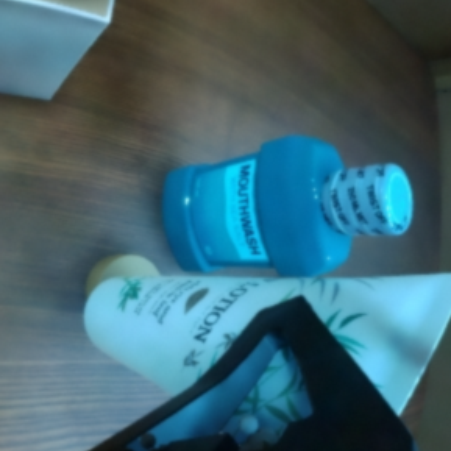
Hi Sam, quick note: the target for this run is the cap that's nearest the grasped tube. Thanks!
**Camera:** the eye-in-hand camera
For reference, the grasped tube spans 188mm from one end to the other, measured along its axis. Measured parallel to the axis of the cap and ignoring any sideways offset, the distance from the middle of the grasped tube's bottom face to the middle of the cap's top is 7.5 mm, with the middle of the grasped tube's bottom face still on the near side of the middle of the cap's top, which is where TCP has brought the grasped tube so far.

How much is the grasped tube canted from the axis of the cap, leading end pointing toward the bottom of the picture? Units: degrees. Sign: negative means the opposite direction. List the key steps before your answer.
Leading end at [121, 316]
50 mm back along its center line: [158, 323]
If it were straight, that would be at [163, 327]
The difference has a component of 2.7 px toward the top of the picture
At about 2.0 px/mm, that's 2.7 / 2.0 = 1.4 mm
Its rear end leans asin(1.4 / 50) = 2° that way, so its leading end points toward the bottom of the picture
Answer: 2

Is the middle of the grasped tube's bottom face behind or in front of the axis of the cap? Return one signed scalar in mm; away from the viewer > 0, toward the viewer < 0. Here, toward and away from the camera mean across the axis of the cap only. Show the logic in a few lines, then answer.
Leading end at [121, 316], cap at [132, 291]
Gap along the axis ≈ 7.5 mm
Pushed straight on, it lands at [116, 314]
Its miss has a component of 11.2 px toward the viewer
Scale that way ≈ 1.43 px/mm
Offset = 11.2 / 1.43 = 7.8 mm
Answer: -7.8

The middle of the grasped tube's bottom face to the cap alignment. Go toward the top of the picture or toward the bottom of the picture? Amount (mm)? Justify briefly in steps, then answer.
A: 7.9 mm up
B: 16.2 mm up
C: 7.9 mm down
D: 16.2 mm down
Leading end at [121, 316], cap at [132, 291]
Gap along the axis ≈ 7.5 mm
Pushed straight on, it lands at [116, 314]
Its miss has a component of 26.0 px toward the bottom of the picture
Scale that way ≈ 1.6 px/mm
Offset = 26.0 / 1.6 = 16.2 mm
Answer: B

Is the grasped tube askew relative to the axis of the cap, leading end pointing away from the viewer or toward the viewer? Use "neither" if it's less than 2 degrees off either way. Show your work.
If it were straight, the grasped tube would be seen about 26° from end-on
It's seen about 22° from end-on
Its rear end leans 26 - 22 = 4° toward the viewer, so its leading end points away from the viewer
Answer: Away

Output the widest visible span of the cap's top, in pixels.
74

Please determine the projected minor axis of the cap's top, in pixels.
66

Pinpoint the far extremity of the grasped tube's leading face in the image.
[155, 322]

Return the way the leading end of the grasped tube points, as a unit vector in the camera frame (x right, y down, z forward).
[-0.54, -0.08, 0.84]

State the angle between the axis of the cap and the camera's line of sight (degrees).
27

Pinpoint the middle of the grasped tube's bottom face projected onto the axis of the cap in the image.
[137, 292]
